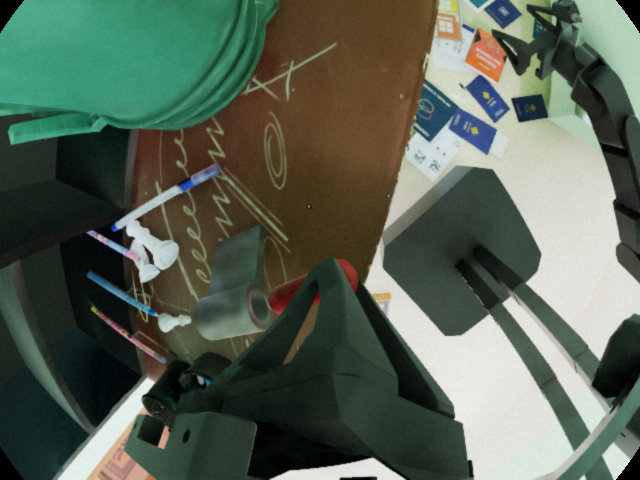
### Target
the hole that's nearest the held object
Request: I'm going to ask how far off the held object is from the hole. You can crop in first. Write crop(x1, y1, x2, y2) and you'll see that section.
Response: crop(240, 250, 340, 350)
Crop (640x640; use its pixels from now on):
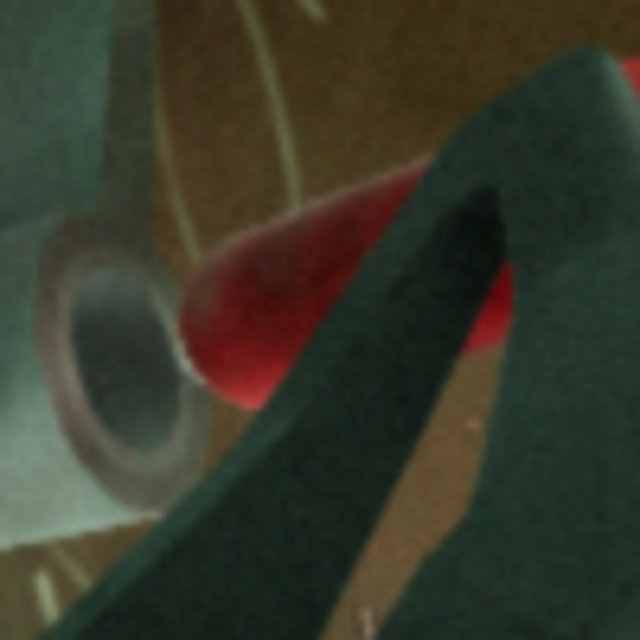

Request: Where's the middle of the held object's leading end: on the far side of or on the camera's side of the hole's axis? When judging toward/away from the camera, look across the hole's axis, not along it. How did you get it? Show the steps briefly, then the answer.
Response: Leading end at [207, 342], hole at [127, 360]
Gap along the axis ≈ 4.8 mm
Pushed straight in, it lands at [167, 352]
Its miss has a component of 40.6 px away from the camera
Scale that way ≈ 5.03 px/mm
Offset = 40.6 / 5.03 = 8.1 mm
=> far side

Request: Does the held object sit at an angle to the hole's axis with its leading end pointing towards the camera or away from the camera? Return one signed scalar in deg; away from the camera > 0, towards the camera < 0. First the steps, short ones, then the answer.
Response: If it were straight, the held object would be seen about 61° from end-on
It's seen about 35° from end-on
Its rear end leans 61 - 35 = 26° towards the camera, so its leading end points away from the camera
=> 26

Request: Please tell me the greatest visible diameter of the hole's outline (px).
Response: 192 px

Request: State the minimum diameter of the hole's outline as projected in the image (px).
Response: 99 px

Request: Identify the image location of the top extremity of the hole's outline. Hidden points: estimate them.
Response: [102, 268]

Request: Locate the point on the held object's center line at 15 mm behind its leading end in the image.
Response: [293, 312]

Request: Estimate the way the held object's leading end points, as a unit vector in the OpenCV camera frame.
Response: [-0.68, 0.37, 0.64]

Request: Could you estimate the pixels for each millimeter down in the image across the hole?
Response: 10.2

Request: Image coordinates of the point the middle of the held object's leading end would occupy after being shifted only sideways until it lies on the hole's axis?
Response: [168, 349]

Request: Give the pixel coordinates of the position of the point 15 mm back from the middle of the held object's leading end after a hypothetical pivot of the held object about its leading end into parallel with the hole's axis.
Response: [336, 306]
